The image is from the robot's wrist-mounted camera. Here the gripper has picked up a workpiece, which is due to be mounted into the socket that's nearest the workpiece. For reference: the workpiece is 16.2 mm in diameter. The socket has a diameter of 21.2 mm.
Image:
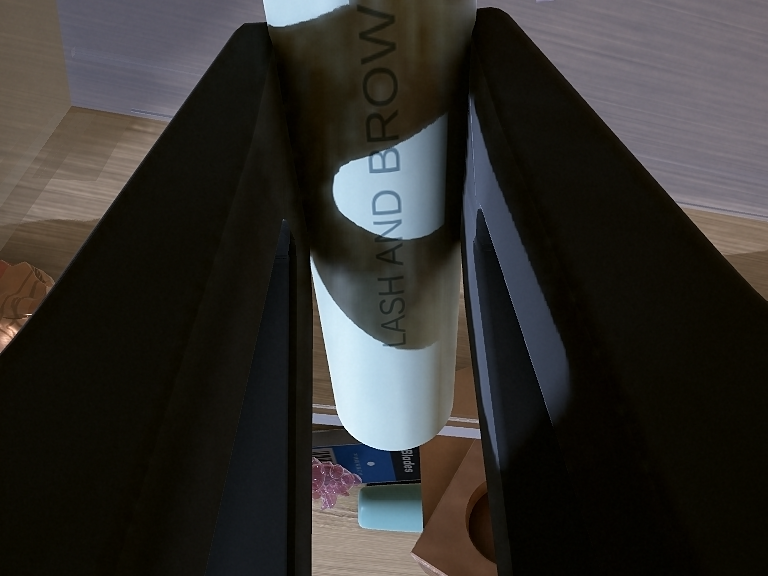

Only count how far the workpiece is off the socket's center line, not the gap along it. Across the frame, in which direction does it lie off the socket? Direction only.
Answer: left

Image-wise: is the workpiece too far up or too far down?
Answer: Too far down

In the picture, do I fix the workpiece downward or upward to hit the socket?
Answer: Fix it upward in the picture.

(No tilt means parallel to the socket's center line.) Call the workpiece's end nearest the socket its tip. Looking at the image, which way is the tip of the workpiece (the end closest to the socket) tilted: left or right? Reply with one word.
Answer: left

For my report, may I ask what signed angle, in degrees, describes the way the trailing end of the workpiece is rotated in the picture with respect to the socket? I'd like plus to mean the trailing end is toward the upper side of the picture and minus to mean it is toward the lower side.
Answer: +8°

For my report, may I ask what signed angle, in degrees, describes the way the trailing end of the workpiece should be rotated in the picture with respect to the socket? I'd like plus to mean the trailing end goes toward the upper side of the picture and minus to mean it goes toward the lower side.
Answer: -8°
